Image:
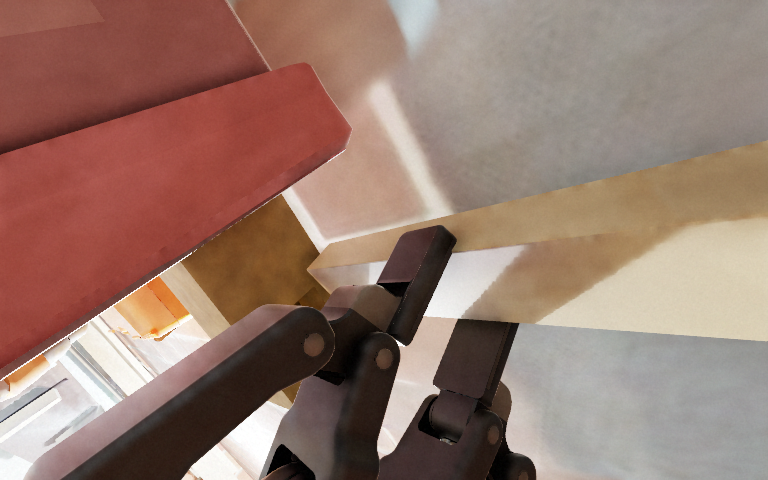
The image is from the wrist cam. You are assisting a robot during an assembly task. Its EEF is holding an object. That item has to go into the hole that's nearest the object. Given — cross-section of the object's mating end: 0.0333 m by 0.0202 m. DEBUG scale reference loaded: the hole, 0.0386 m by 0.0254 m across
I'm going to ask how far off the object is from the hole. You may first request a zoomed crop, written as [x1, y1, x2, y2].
[240, 90, 570, 420]
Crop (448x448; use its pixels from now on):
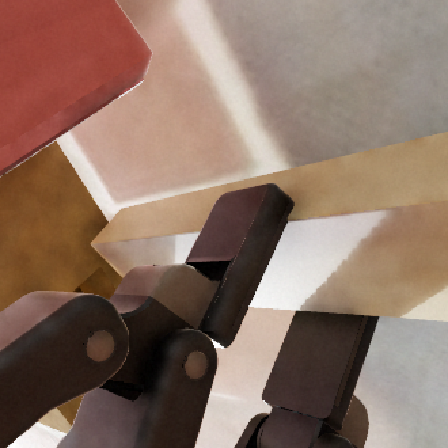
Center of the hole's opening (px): [104, 322]
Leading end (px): [132, 254]
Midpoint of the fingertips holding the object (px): [305, 238]
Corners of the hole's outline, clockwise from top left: [55, 307], [100, 266], [146, 335], [108, 379]
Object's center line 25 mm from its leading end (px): [164, 251]
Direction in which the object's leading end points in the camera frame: [-0.58, 0.11, 0.81]
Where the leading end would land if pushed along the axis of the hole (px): [115, 255]

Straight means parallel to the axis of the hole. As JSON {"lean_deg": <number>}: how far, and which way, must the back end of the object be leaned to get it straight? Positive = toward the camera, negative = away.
{"lean_deg": -7}

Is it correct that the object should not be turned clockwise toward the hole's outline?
No

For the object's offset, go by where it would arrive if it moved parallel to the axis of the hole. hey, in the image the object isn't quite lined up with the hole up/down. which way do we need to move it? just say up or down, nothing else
down

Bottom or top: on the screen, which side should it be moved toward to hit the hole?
bottom

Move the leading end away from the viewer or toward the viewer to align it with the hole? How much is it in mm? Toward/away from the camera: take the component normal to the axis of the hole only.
5.5 mm toward

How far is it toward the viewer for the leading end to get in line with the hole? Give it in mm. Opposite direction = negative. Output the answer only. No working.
5.5

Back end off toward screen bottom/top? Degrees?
Toward screen bottom, 2°
